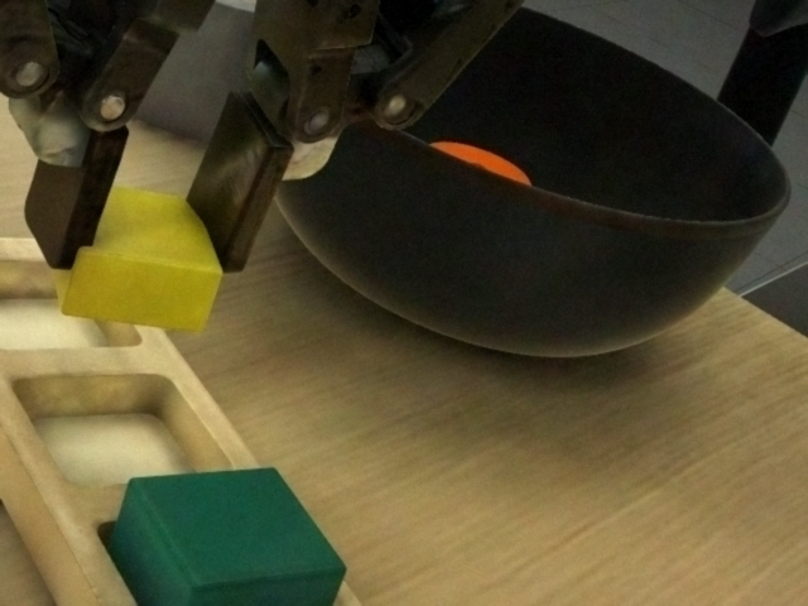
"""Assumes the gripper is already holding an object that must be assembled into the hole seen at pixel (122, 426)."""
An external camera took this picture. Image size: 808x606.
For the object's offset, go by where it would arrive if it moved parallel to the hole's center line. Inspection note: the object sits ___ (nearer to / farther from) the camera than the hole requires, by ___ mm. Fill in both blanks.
Farther from, 19 mm

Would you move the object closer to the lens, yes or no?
Yes

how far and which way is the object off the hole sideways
8 mm left

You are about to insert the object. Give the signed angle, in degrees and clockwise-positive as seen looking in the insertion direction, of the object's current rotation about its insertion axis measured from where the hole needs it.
+13.3°
